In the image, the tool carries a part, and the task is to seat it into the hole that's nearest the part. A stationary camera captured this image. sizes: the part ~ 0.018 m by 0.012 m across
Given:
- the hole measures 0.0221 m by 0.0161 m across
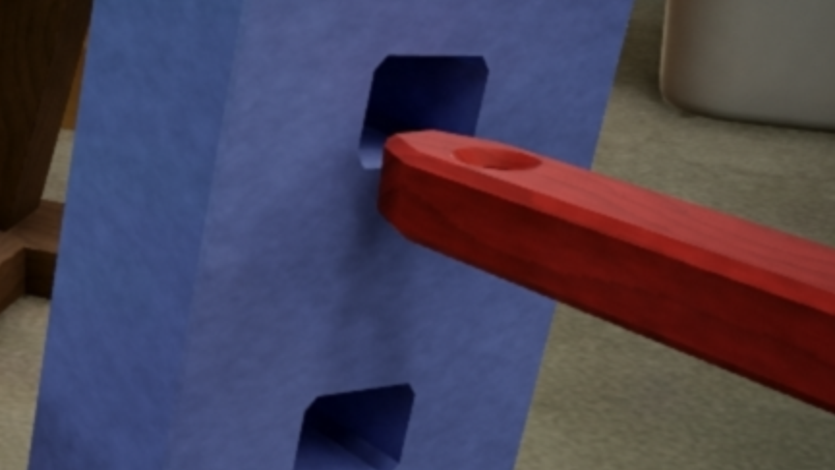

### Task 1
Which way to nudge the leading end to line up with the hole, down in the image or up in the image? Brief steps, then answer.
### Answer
Leading end at [401, 171], hole at [424, 111]
Gap along the axis ≈ 3.3 mm
Pushed straight in, it lands at [385, 164]
Its miss has a component of 63.7 px down in the image
Scale that way ≈ 7.24 px/mm
Offset = 63.7 / 7.24 = 8.8 mm
=> up
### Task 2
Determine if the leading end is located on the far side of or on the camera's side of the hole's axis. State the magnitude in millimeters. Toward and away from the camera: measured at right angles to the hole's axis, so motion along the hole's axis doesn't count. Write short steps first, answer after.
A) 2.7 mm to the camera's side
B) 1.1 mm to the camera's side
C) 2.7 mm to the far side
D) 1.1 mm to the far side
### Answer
Leading end at [401, 171], hole at [424, 111]
Gap along the axis ≈ 3.3 mm
Pushed straight in, it lands at [385, 164]
Its miss has a component of 13.3 px towards the camera
Scale that way ≈ 4.93 px/mm
Offset = 13.3 / 4.93 = 2.7 mm
=> A
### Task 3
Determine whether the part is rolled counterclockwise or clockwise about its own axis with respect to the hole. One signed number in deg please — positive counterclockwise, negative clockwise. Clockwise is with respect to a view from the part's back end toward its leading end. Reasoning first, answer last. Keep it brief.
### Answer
Across its leading end, its midline runs from [396, 212] to [406, 130]
Matched to the hole, that would run from [394, 213] to [408, 129]
So it's rolled about 3° counterclockwise
=> 3
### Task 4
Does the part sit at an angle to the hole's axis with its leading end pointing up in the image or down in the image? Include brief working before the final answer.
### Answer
Leading end at [401, 171]
50 mm back along its center line: [698, 278]
If it were straight, that would be at [697, 305]
The difference has a component of 25.7 px up in the image
At about 8.88 px/mm, that's 25.7 / 8.88 = 2.9 mm
Its back end leans asin(2.9 / 50) = 3° that way, so its leading end points down in the image
=> down
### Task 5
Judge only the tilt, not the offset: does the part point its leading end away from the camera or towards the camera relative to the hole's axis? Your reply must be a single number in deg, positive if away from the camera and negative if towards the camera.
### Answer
2
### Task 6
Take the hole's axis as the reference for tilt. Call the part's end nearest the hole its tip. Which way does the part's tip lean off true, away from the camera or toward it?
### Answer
Away
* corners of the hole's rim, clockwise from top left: [377, 54], [492, 56], [467, 164], [354, 169]
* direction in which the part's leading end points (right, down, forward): [-0.53, -0.30, 0.79]
